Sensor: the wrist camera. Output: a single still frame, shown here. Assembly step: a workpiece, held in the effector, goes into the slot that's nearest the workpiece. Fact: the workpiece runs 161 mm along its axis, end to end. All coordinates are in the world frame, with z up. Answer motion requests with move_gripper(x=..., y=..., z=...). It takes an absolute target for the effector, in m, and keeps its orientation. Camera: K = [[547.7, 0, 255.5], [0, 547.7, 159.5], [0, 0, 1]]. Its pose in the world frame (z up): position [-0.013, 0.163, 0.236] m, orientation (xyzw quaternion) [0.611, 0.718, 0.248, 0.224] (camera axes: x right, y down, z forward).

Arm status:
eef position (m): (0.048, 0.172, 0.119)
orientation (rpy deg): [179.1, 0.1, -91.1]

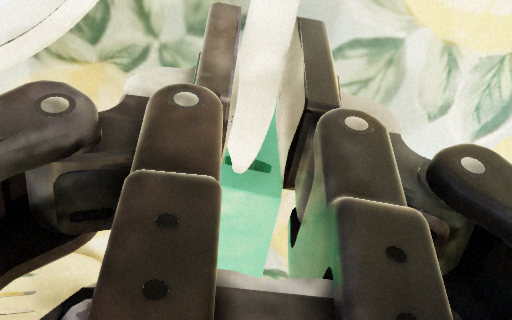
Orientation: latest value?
[179.1, 0.1, -91.1]
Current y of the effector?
0.172 m
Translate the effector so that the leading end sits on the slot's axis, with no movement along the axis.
move_gripper(x=0.048, y=0.175, z=0.112)
